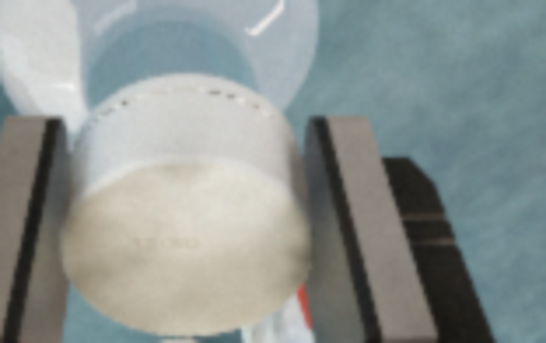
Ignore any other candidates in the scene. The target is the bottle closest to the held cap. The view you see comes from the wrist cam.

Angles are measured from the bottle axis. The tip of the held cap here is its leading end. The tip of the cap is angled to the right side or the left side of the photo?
It is angled to the right side.
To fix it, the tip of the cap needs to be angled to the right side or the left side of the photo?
It needs to be angled to the left side.
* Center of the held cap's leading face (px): (185, 167)
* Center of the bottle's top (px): (178, 143)
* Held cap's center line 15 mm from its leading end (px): (186, 246)
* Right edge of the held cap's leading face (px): (300, 154)
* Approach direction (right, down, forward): [-0.12, -0.64, 0.76]
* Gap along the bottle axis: 6 mm
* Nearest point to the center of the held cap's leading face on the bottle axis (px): (183, 169)
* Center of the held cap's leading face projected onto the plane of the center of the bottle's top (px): (180, 141)
